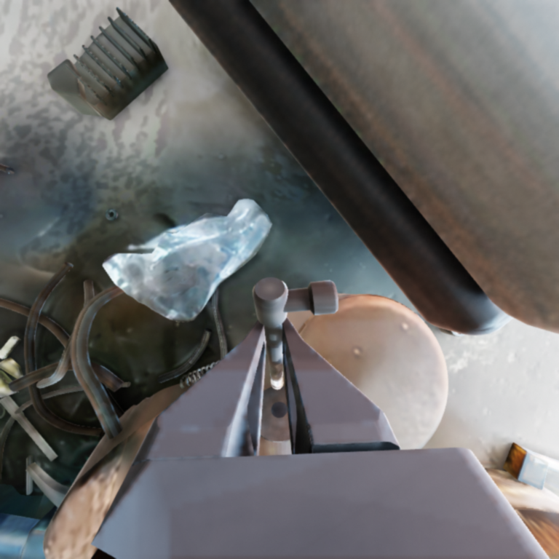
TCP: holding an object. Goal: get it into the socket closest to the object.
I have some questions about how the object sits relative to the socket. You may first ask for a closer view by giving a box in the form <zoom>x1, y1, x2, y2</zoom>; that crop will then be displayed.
<zoom>210, 340, 330, 460</zoom>
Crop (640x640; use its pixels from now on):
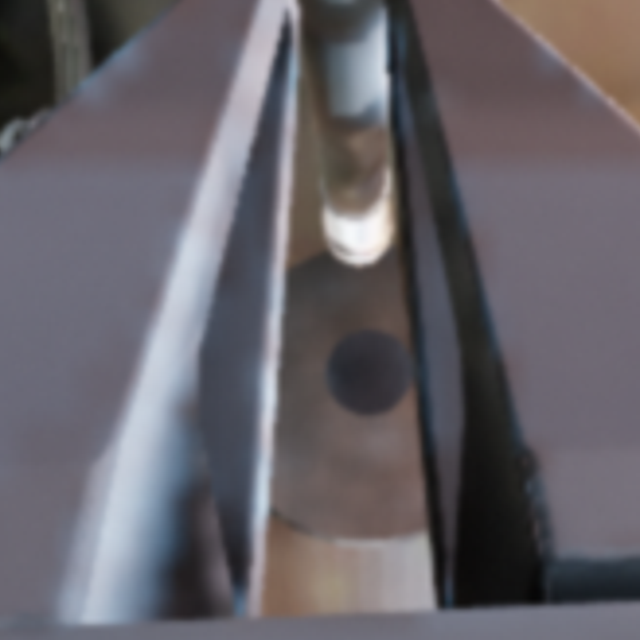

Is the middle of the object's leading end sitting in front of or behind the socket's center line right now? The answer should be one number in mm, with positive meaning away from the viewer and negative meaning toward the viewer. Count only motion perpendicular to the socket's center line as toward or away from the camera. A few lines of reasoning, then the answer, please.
Leading end at (358, 229), socket at (369, 370)
Gap along the axis ≈ 29.0 mm
Pushed straight in, it lands at (364, 337)
Its miss has a component of 34.0 px away from the viewer
Scale that way ≈ 4.72 px/mm
Offset = 34.0 / 4.72 = 7.2 mm
Final answer: +7.2

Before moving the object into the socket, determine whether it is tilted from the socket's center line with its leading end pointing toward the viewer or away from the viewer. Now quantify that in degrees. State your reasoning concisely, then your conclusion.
If it were straight, the object would be seen about 43° from end-on
It's seen about 14° from end-on
Its tail end leans 43 - 14 = 29° toward the viewer, so its leading end points away from the viewer
Final answer: Away, 29°

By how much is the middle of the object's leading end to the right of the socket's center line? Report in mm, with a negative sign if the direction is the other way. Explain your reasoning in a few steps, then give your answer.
Leading end at (358, 229), socket at (369, 370)
Gap along the axis ≈ 29.0 mm
Pushed straight in, it lands at (364, 337)
Its miss has a component of 3.6 px to the left
Scale that way ≈ 4.9 px/mm
Offset = 3.6 / 4.9 = 0.7 mm
Final answer: -0.7
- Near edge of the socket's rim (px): (371, 415)
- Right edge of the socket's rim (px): (412, 367)
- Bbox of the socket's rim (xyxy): [325, 329, 413, 415]
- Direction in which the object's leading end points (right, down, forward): [0.01, 0.69, 0.73]
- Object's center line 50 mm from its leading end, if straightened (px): (348, 17)
